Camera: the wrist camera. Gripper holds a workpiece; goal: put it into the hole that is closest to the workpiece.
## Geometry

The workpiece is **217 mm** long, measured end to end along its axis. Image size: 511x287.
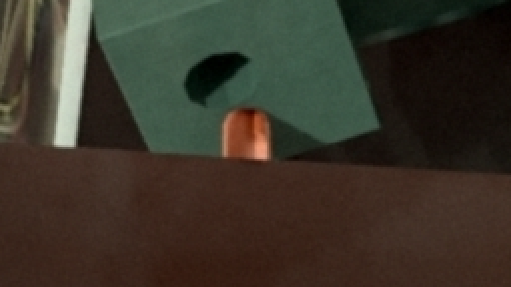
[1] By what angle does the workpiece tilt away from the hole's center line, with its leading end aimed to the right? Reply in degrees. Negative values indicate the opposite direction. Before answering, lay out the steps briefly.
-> Leading end at (246, 124)
10 mm back along its center line: (245, 178)
If it were straight, that would be at (259, 178)
The difference has a component of 14.0 px to the left
At about 8.01 px/mm, that's 14.0 / 8.01 = 1.7 mm
Its tail end leans asin(1.7 / 10) = 10° that way, so its leading end points to the right
=> 10

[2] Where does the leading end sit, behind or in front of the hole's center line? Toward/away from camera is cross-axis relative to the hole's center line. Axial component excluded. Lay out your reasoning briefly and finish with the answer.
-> Leading end at (246, 124), hole at (221, 80)
Gap along the axis ≈ 0.6 mm
Pushed straight in, it lands at (245, 121)
Its miss has a component of 45.7 px away from the viewer
Scale that way ≈ 5.66 px/mm
Offset = 45.7 / 5.66 = 8.1 mm
=> behind

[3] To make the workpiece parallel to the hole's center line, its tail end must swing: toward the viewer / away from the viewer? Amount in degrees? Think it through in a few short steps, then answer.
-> Leading end at (246, 124)
10 mm back along its center line: (245, 178)
If it were straight, that would be at (259, 178)
The difference has a component of 3.1 px toward the viewer
At about 5.58 px/mm, that's 3.1 / 5.58 = 0.6 mm
Its tail end leans asin(0.6 / 10) = 3° that way, so its leading end points away from the viewer
=> away, 3 deg

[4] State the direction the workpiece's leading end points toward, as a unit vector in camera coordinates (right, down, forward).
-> [0.00, -0.63, 0.78]
